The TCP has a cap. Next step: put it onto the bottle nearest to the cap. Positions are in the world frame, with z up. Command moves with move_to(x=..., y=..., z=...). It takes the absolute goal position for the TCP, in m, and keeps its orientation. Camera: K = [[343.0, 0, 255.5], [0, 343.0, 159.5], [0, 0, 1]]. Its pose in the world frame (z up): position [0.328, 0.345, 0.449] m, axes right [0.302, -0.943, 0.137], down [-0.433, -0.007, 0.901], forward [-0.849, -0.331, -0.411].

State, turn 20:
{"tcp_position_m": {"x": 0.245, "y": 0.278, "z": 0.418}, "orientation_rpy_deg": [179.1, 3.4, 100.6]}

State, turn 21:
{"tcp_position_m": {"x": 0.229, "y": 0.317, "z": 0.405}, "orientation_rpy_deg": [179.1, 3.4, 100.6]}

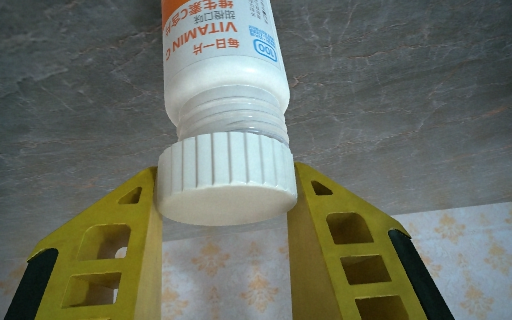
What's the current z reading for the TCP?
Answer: 0.405 m
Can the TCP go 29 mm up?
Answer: move_to(x=0.229, y=0.317, z=0.434)
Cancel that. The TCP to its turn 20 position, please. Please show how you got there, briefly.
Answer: Now at {"x": 0.229, "y": 0.317, "z": 0.405}
Move by {"x": 0.016, "y": -0.039, "z": 0.013}
x: 0.229 + 0.016 = 0.245
y: 0.317 - 0.039 = 0.278
z: 0.405 + 0.013 = 0.418
Answer: move_to(x=0.245, y=0.278, z=0.418)
